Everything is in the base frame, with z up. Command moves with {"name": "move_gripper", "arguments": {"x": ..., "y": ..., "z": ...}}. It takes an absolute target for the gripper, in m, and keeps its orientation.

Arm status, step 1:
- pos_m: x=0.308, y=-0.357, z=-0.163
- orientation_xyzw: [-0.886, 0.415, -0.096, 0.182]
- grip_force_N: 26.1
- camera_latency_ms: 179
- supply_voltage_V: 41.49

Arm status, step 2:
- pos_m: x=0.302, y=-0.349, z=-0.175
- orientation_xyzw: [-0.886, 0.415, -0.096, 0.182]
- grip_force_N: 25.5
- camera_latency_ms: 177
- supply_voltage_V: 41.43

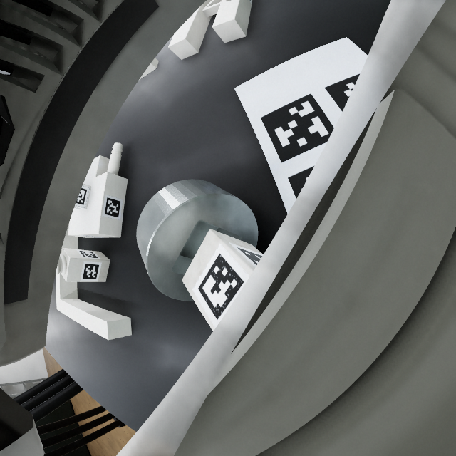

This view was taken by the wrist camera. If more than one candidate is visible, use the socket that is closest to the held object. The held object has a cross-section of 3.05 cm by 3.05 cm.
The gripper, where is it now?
x=0.302, y=-0.349, z=-0.175

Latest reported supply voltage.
41.43 V

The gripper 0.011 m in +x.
{"name": "move_gripper", "arguments": {"x": 0.313, "y": -0.349, "z": -0.175}}

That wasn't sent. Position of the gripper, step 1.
x=0.308, y=-0.357, z=-0.163
